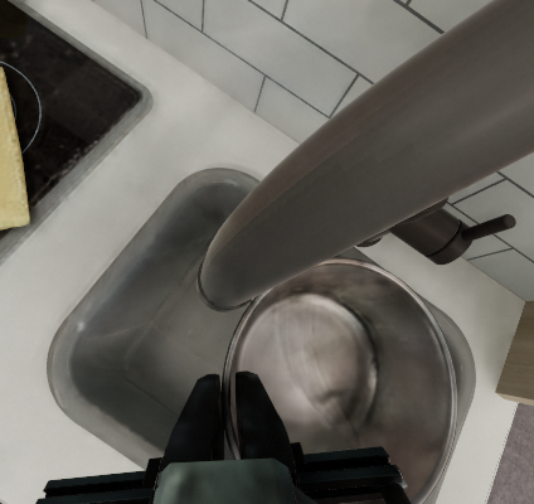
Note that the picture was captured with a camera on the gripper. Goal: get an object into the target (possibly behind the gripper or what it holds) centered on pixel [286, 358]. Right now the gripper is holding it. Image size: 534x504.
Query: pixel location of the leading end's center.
(303, 369)

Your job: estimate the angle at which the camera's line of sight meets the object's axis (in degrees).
25

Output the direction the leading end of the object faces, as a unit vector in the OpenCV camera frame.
[-0.22, 0.19, 0.96]

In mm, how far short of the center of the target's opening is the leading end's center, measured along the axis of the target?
5.9 mm

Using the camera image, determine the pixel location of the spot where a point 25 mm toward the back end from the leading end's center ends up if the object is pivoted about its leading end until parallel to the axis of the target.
(320, 374)

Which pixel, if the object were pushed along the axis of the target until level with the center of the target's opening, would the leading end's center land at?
(300, 367)

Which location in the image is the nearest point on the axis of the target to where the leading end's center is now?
(289, 359)

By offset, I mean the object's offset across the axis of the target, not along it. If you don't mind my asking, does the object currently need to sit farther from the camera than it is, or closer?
closer

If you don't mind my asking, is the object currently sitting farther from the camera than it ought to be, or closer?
farther

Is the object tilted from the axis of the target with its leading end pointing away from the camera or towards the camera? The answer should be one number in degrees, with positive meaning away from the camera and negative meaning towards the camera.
-4

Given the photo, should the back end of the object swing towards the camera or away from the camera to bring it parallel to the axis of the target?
Towards
